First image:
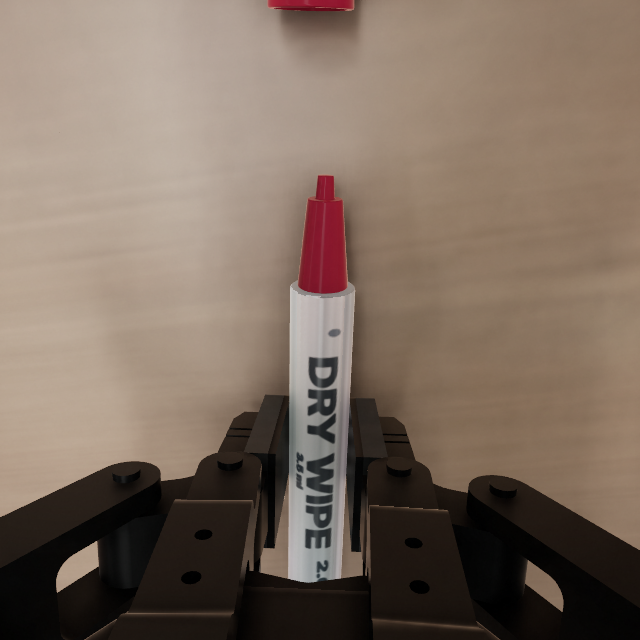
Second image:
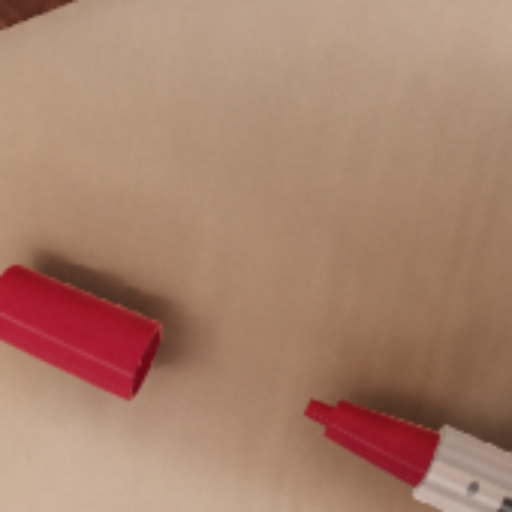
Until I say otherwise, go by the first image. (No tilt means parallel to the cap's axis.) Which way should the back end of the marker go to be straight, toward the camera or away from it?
Away from the camera, by 5°.

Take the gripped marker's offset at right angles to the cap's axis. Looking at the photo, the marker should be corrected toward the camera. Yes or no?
Yes

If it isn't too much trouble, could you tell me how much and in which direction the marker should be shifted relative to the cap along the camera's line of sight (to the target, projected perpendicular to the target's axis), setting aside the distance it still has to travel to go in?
2.0 mm toward the camera

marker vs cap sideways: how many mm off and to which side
3.7 mm, right

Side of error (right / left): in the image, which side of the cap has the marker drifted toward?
Right
